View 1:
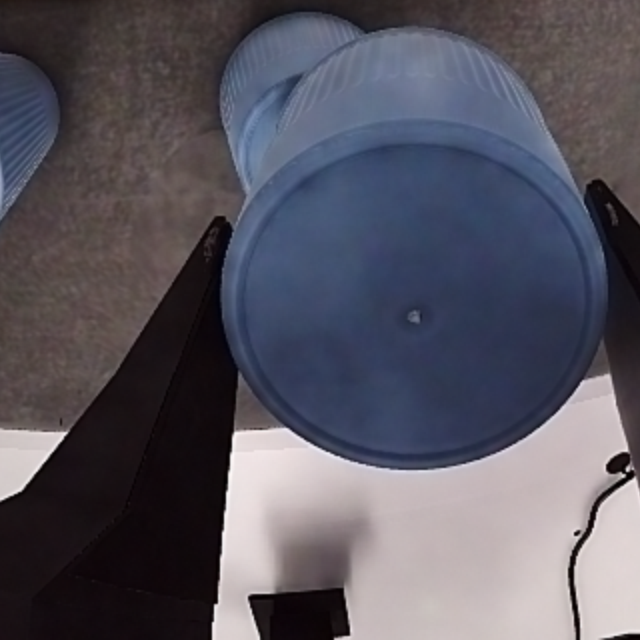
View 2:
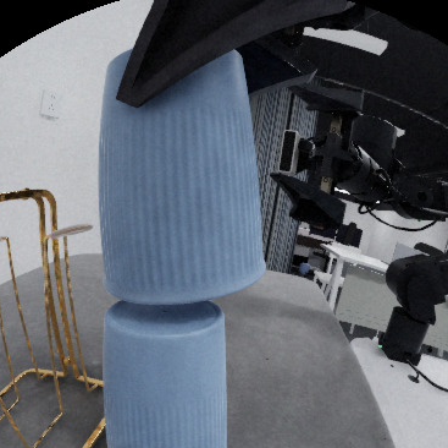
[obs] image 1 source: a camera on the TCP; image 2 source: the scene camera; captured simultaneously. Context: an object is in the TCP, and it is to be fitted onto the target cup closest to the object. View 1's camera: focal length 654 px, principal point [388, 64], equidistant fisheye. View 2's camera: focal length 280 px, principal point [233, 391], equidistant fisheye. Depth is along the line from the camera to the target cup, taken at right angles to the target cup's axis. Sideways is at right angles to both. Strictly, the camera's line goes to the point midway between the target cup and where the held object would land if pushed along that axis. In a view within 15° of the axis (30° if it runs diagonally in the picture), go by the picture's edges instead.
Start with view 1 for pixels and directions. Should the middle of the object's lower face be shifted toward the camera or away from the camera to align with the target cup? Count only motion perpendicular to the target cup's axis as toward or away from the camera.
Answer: Toward
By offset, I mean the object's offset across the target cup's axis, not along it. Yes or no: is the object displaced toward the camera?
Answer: No
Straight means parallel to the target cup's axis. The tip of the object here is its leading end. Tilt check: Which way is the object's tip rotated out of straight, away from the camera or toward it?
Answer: The tip is rotated 9° away from the camera.
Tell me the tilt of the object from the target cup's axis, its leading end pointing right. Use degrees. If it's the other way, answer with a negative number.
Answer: +8
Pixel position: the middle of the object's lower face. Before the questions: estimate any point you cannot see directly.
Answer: [410, 168]
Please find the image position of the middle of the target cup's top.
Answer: [324, 158]
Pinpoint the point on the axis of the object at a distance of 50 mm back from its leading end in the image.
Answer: [412, 213]
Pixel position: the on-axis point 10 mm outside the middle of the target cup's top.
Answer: [327, 166]
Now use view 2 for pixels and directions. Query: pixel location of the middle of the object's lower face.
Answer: [183, 266]
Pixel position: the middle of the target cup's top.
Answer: [164, 309]
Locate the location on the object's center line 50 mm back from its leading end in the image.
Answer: [177, 171]
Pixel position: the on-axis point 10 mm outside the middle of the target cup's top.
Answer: [164, 289]
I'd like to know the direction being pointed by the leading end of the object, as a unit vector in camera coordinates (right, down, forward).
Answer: [-0.01, 0.68, 0.74]
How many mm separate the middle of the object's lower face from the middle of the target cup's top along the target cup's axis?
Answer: 15.9 mm
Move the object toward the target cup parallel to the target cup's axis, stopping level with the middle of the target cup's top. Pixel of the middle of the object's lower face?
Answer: [182, 294]
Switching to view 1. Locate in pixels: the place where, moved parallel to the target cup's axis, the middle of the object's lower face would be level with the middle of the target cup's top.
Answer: [400, 155]
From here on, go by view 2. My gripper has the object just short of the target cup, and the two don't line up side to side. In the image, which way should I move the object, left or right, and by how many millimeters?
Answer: Left, 8.5 mm
